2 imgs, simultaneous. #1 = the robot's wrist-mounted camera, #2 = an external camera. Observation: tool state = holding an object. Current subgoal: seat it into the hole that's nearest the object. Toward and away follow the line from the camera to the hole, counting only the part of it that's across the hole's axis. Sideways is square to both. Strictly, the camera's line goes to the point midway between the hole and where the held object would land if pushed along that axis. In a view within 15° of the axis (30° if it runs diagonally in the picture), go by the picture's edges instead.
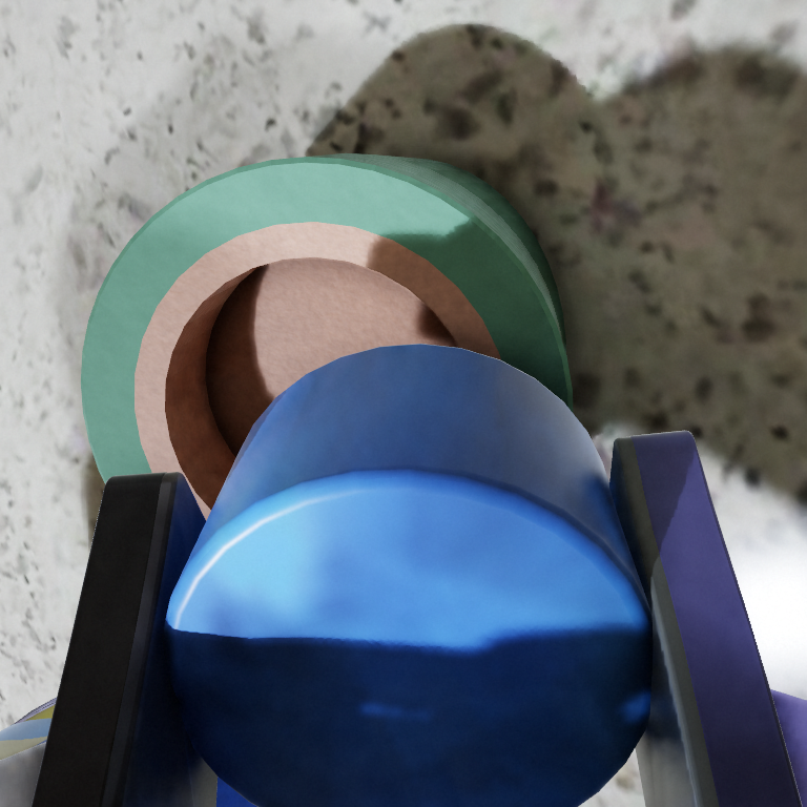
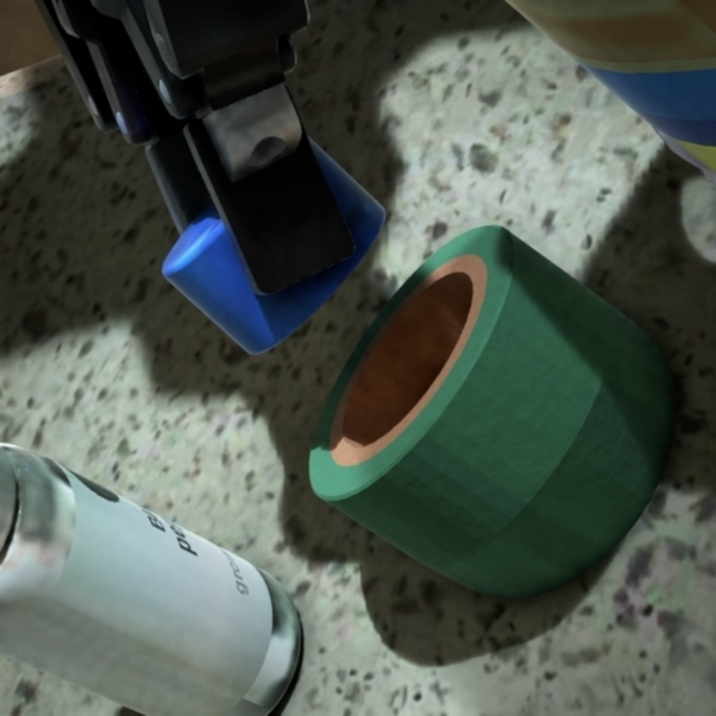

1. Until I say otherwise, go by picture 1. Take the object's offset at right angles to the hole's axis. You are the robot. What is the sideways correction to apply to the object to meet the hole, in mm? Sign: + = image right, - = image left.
-16.0 mm
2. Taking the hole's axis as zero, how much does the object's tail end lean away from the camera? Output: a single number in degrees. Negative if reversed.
6.0
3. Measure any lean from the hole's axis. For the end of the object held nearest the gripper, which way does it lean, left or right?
right
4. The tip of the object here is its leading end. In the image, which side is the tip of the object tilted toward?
Left
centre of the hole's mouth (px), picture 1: [318, 418]
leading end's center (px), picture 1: [418, 514]
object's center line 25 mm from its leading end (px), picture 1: [409, 678]
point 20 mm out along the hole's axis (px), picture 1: [279, 475]
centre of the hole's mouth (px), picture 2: [406, 359]
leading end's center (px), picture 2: [319, 283]
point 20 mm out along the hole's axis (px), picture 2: [330, 306]
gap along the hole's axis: 20.0 mm
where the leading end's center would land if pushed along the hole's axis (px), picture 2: [393, 334]
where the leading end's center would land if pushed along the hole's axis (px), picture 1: [434, 450]
